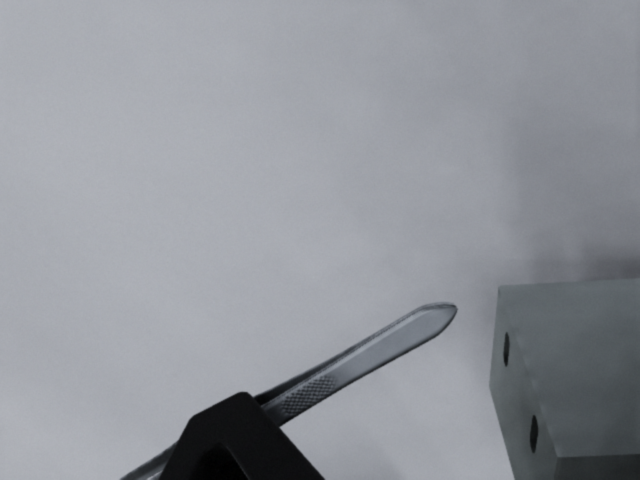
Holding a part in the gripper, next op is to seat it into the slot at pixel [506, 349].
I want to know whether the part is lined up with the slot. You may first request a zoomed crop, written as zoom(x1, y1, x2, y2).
zoom(340, 150, 610, 420)
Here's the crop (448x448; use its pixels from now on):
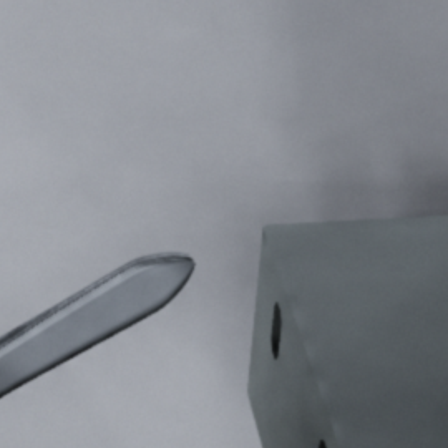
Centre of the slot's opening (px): [276, 331]
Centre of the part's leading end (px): [192, 259]
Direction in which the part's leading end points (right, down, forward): [0.86, -0.50, -0.05]
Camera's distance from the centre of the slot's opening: 15.8 cm
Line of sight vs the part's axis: 86°
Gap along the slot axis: 10 mm
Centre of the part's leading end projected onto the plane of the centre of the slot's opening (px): [270, 255]
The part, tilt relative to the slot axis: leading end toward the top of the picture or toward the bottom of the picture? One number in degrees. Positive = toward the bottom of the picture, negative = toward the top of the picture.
-26
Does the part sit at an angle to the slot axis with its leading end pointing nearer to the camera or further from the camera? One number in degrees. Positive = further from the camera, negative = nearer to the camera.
-6
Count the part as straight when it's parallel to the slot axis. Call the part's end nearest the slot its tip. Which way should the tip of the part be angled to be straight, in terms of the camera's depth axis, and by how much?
Away from the camera, 6°
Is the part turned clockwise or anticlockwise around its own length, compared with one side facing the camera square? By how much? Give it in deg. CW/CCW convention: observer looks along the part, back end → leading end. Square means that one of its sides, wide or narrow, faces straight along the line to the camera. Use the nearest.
Clockwise, 31°
